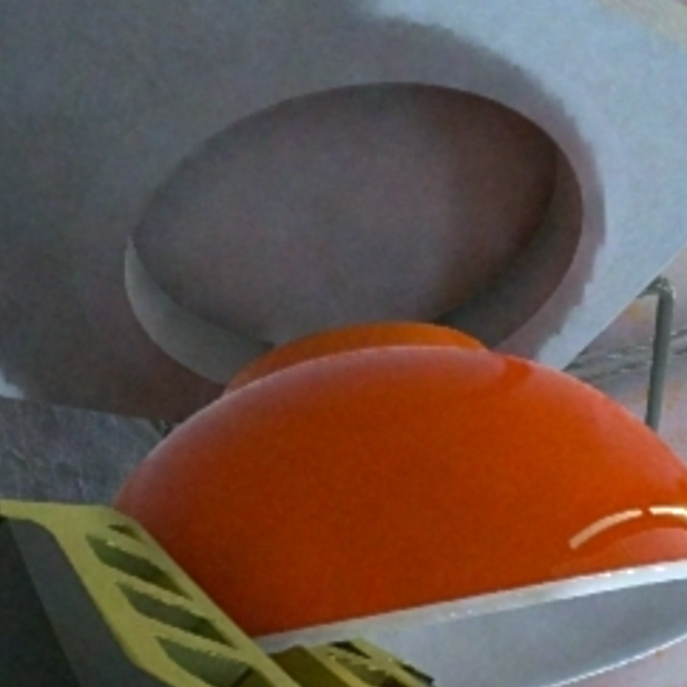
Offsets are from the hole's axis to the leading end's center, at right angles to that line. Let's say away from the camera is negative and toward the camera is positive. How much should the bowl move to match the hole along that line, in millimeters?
+21.1 mm
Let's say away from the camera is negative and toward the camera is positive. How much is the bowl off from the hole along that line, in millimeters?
-21.1 mm
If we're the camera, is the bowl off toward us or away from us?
away from us
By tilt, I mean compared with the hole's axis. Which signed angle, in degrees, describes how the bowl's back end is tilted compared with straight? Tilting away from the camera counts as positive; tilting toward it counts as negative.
+3.1°
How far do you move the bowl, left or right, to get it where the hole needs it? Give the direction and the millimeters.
5.2 mm right
